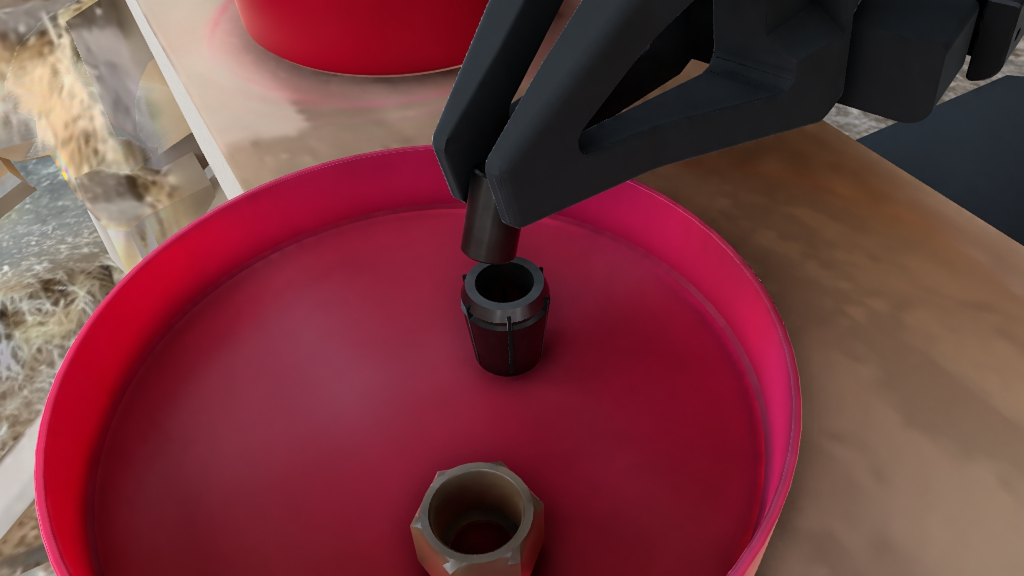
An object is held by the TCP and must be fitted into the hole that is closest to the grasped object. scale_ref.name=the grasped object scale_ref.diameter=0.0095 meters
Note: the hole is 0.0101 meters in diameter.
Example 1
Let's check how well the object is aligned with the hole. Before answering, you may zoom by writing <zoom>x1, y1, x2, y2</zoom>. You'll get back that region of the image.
<zoom>430, 170, 600, 340</zoom>
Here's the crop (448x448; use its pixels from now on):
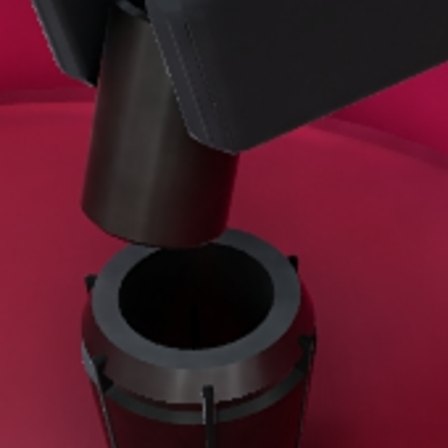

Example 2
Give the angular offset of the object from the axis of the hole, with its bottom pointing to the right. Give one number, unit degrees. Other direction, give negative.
-12

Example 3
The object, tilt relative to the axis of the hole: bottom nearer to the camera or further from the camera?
Nearer

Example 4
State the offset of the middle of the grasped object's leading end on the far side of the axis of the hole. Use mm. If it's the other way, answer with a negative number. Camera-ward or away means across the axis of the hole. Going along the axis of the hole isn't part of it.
2.5

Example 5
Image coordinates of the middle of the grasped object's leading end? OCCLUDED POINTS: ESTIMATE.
(153,217)

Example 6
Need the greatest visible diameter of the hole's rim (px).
157 px

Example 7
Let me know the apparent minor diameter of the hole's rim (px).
107 px

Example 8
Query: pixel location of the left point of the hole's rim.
(117,300)

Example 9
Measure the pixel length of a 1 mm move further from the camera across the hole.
10.6

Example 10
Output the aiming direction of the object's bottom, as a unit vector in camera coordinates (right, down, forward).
[-0.16, 0.87, 0.46]

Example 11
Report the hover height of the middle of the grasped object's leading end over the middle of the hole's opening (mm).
4.7 mm

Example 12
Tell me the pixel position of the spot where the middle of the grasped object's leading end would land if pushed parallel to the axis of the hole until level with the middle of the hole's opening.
(157,270)
